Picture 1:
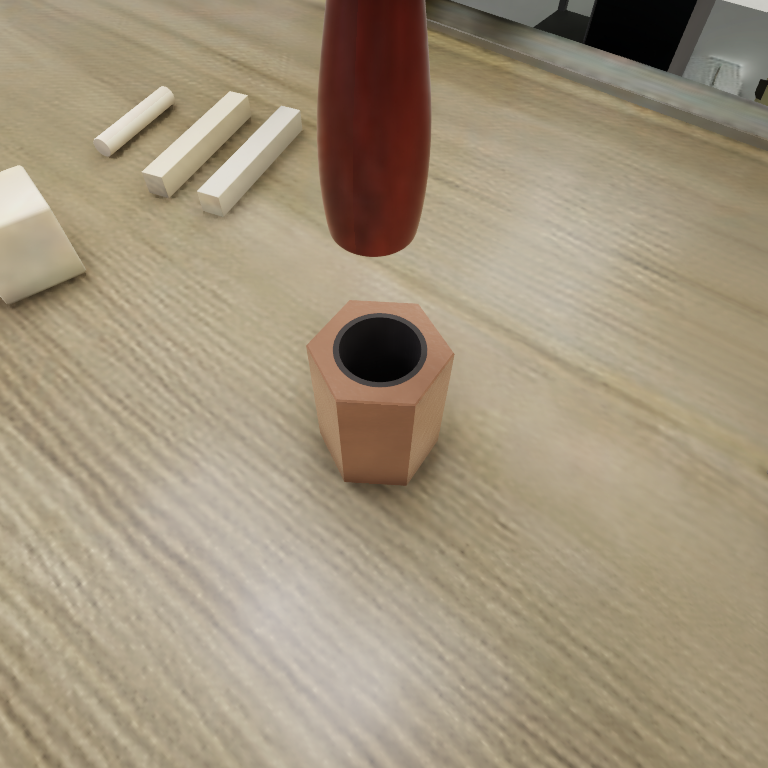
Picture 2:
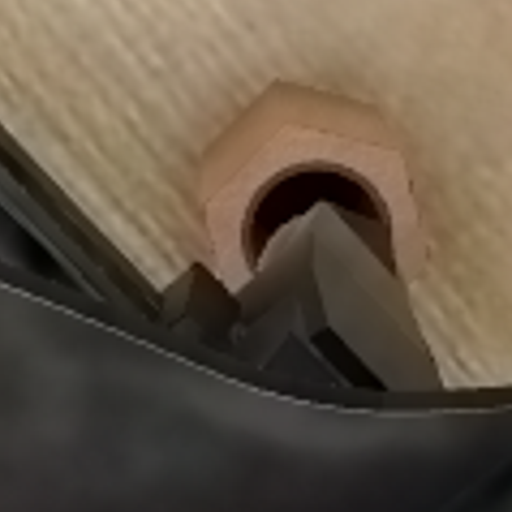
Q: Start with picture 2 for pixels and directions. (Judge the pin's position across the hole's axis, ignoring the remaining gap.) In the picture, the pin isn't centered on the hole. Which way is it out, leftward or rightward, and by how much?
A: Leftward, 1 mm

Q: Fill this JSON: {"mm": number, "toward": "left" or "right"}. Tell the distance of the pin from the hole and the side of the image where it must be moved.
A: {"mm": 1, "toward": "right"}

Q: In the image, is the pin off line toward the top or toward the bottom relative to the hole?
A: Toward the top

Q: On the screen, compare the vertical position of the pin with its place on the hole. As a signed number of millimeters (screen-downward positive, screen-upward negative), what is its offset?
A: -3 mm
